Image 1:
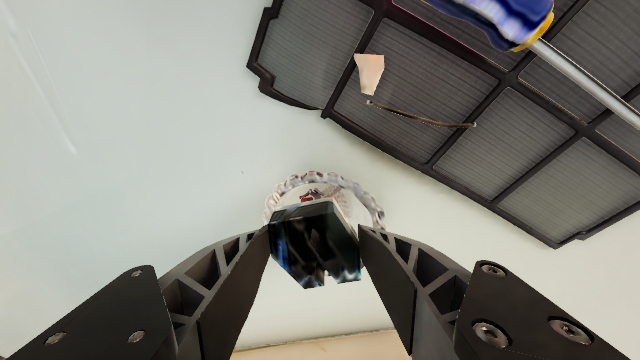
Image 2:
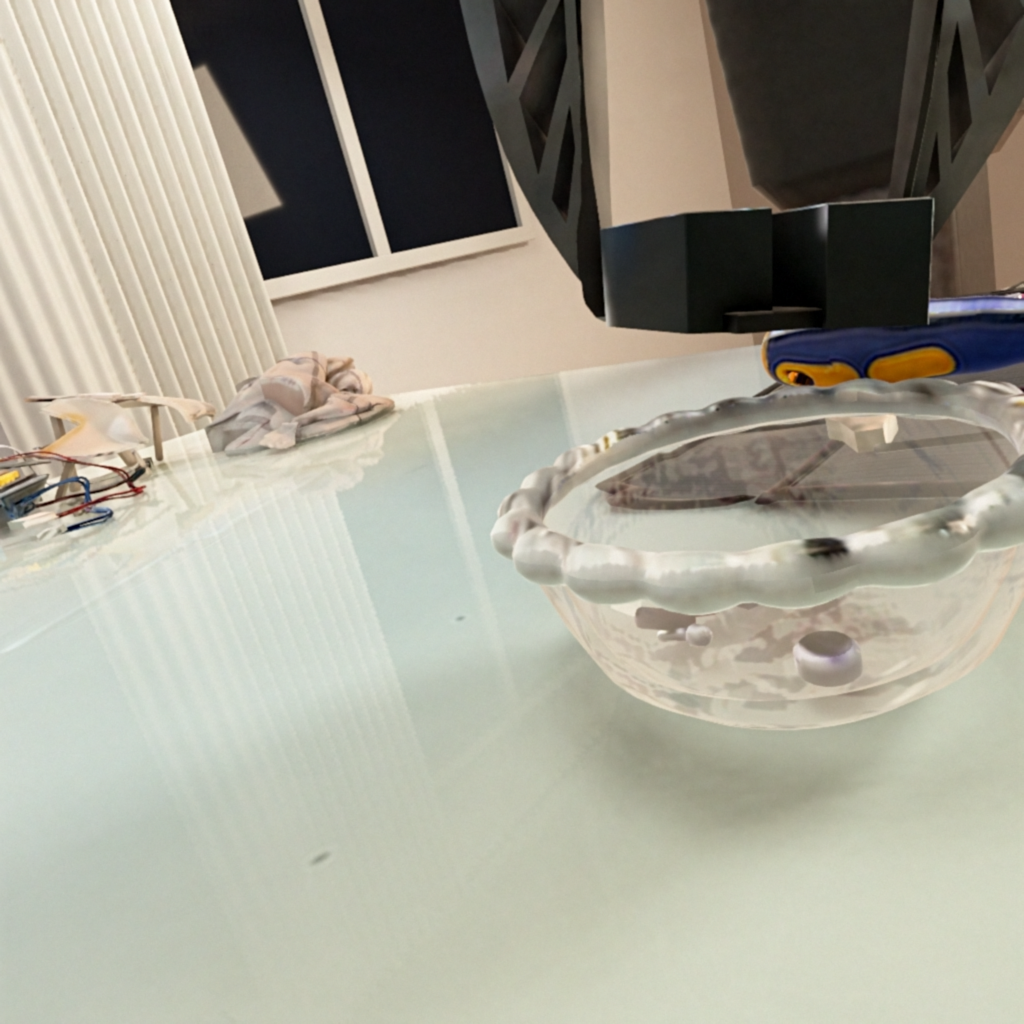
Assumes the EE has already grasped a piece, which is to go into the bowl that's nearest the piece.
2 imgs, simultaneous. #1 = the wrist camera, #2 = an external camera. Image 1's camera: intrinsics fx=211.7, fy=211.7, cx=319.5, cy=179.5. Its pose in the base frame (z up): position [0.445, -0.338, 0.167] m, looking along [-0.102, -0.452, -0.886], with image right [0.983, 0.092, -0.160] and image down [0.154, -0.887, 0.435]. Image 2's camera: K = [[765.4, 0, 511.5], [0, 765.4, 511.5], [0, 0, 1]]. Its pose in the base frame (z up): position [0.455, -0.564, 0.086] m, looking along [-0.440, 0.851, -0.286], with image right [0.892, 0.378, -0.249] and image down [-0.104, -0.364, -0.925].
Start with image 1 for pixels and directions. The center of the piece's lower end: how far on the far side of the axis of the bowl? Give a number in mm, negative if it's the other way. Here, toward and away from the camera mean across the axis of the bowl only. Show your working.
Image 1: leading end at [317, 235], bowl at [321, 231]
Image 2: leading end at [743, 321], bowl at [757, 453]
Let g be the gap along the axis, d the offset away from image 1's camera, and s the offset to the right in image 1
s ≈ -2.0 mm
In image 1 it looks 2.7 mm out along the axis: 0.65 g + 0.76 d + 0.01 s = 2.7
In image 2 it looks 22.6 mm out along the axis: 0.96 g - 0.27 d - 0.07 s = 22.6
Solving: g = 19.7 mm, d = -13.2 mm
Answer: -13.2
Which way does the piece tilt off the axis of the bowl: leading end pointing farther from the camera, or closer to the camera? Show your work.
Leading end at [317, 235]
10 mm back along its center line: [317, 246]
If it were straight, that would be at [314, 247]
The difference has a component of 1.4 px closer to the camera
At about 1.34 px/mm, that's 1.4 / 1.34 = 1.0 mm
Its back end leans asin(1.0 / 10) = 6° that way, so its leading end points farther from the camera
Answer: Farther
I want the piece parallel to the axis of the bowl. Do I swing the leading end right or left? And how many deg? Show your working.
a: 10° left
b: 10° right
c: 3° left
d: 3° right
Leading end at [317, 235]
10 mm back along its center line: [317, 246]
If it were straight, that would be at [314, 247]
The difference has a component of 3.1 px right
At about 1.8 px/mm, that's 3.1 / 1.8 = 1.7 mm
Its back end leans asin(1.7 / 10) = 10° that way, so its leading end points left
Answer: b
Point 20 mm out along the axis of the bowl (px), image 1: [316, 252]
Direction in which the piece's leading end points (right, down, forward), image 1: [-0.03, -0.38, 0.92]
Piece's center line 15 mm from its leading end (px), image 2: [746, 229]
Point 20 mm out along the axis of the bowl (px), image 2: [737, 331]
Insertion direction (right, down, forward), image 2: [0.25, 0.93, 0.29]
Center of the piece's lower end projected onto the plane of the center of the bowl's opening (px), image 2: [761, 431]
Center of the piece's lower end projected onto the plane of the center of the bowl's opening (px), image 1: [322, 216]
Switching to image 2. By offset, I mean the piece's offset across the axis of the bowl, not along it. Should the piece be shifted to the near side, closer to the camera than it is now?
Yes
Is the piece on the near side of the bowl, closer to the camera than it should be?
No
